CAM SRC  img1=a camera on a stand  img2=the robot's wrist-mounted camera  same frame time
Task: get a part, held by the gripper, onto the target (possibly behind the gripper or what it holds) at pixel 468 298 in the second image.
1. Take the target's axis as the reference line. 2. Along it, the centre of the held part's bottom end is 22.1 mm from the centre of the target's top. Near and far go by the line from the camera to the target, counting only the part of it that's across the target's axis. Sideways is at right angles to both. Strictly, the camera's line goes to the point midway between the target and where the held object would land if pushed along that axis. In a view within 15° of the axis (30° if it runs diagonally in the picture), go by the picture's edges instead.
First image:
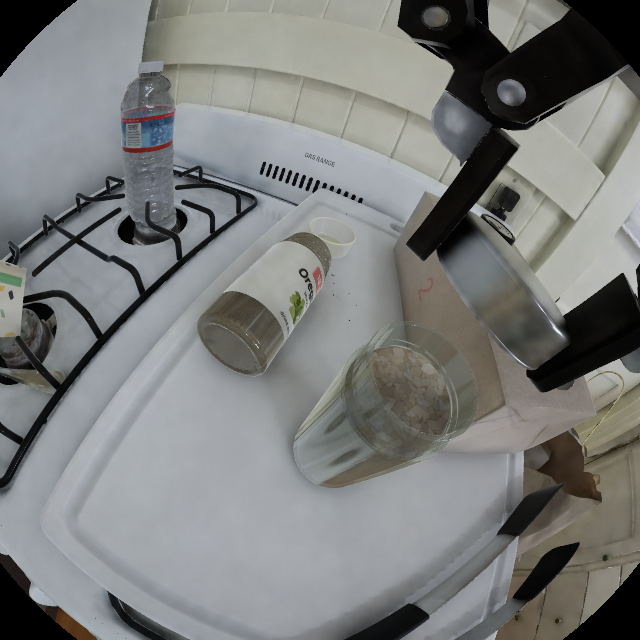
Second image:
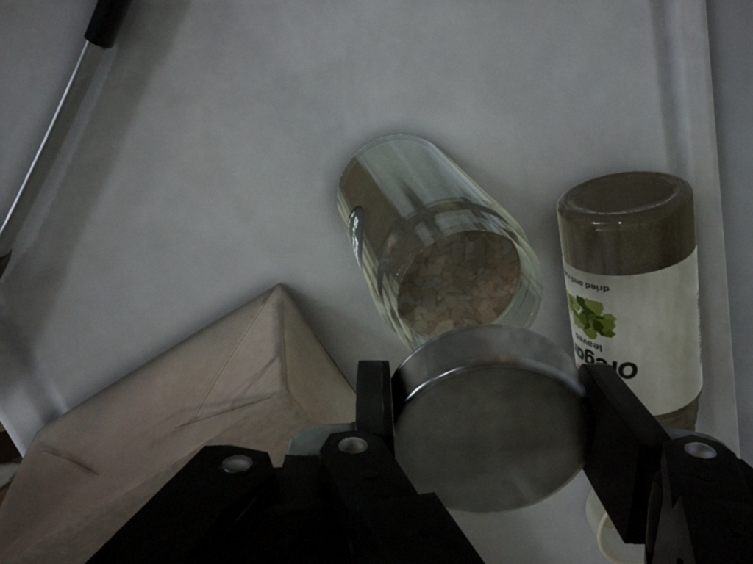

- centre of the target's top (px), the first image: x=429, y=375
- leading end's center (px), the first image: x=492, y=300
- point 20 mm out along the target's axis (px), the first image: x=474, y=333
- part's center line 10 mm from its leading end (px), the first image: x=518, y=277
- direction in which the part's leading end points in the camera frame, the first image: [-0.46, 0.59, 0.67]
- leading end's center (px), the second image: x=482, y=404
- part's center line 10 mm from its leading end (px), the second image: x=489, y=434
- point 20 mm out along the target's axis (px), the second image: x=493, y=335
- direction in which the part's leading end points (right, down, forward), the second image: [-0.02, -0.52, 0.85]
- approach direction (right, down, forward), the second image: [-0.17, -0.39, 0.91]
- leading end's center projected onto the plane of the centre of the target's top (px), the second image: x=456, y=357
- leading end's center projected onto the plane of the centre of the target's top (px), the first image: x=448, y=345
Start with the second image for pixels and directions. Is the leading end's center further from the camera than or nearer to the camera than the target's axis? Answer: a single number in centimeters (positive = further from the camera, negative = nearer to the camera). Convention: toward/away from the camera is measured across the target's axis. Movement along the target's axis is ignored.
1.28
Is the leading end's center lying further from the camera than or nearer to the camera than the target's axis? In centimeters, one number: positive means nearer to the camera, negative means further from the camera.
-1.28
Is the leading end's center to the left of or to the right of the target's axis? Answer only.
left
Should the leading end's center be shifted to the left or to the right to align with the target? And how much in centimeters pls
right, 1.00 cm
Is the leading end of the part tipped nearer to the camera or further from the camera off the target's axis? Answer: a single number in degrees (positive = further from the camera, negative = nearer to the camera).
-3
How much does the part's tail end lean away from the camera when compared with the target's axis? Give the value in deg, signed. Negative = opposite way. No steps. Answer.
3
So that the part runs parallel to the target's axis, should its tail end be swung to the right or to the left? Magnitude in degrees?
right, 11°
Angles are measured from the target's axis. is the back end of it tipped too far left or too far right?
left
